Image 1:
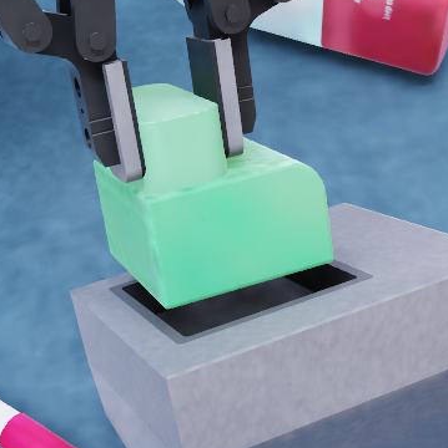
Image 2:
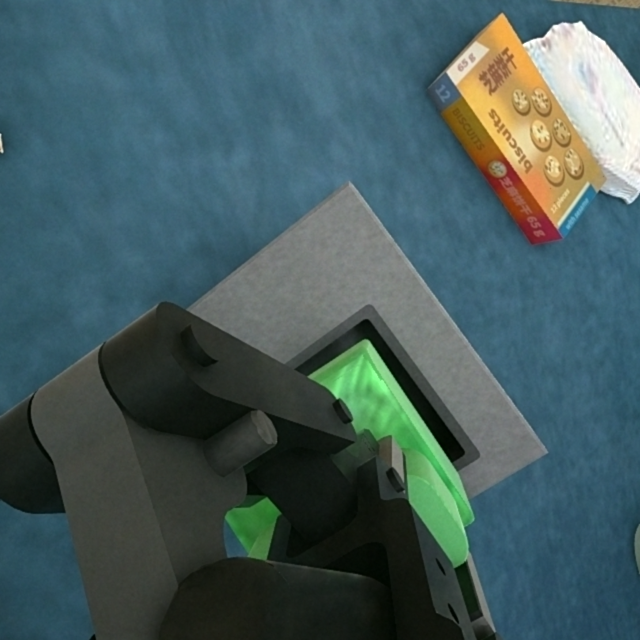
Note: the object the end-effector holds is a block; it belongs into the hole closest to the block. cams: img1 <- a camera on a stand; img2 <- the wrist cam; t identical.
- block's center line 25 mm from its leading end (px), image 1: [205, 190]
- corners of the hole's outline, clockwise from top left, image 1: [120, 287], [270, 239], [359, 277], [185, 337]
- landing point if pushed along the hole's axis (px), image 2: [342, 443]
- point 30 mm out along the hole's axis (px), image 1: [215, 201]
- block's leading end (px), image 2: [339, 453]
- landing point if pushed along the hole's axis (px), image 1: [221, 283]
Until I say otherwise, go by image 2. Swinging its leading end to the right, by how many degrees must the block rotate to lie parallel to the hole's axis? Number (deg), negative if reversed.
1
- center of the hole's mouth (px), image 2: [344, 433]
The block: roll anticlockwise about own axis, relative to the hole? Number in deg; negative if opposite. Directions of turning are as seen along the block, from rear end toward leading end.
-2
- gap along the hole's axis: 10 mm
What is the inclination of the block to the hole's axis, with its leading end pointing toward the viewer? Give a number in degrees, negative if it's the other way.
-4
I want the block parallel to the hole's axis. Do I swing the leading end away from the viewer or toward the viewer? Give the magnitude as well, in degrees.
4° toward
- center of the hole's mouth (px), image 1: [232, 282]
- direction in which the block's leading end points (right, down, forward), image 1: [0.15, 0.93, 0.32]
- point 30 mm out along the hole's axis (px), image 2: [332, 464]
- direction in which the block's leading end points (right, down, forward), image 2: [0.13, -0.06, 0.99]
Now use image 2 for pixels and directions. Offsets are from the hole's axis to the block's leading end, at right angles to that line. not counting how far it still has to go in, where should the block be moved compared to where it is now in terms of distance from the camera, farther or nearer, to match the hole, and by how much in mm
nearer, 4 mm
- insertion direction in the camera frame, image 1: [0.21, 0.94, 0.27]
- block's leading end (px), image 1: [216, 258]
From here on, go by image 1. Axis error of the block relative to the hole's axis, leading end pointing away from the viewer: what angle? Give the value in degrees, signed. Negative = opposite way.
3
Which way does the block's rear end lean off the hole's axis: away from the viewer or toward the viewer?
toward
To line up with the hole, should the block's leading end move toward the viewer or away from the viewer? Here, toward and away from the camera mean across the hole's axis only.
toward
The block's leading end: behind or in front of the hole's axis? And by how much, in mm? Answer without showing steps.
2 mm behind
